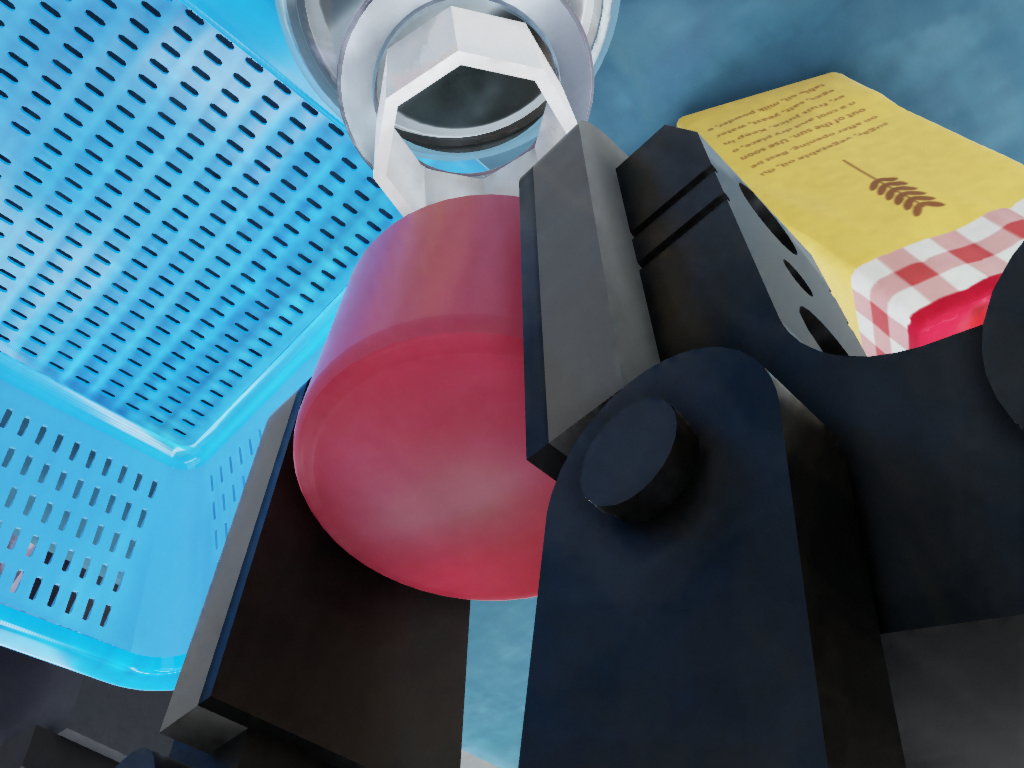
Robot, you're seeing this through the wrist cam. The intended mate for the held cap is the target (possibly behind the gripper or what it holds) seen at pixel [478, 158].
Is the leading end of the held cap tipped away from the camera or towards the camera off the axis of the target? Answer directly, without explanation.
Away

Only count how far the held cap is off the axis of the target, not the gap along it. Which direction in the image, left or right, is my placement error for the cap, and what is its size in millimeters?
Left, 1 mm

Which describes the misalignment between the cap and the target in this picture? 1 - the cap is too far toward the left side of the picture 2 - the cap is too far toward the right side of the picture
1

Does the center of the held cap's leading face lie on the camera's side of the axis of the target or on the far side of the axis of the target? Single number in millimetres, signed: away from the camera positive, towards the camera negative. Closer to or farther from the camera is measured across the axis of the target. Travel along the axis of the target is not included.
7

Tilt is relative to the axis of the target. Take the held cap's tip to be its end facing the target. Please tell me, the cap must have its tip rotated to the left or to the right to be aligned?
To the left.

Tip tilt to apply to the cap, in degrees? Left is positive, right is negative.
+9°

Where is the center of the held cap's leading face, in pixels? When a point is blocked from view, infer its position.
[495, 336]

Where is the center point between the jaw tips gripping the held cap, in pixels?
[494, 376]

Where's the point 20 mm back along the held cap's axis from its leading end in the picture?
[478, 481]

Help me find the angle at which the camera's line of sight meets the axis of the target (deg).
24 degrees

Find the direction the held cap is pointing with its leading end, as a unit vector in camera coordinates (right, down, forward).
[0.05, -0.61, 0.79]

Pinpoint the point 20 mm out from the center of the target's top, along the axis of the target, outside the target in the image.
[493, 244]

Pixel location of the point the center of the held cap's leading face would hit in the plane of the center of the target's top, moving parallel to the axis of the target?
[477, 213]

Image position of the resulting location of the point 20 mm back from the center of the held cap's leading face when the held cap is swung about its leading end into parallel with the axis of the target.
[517, 482]
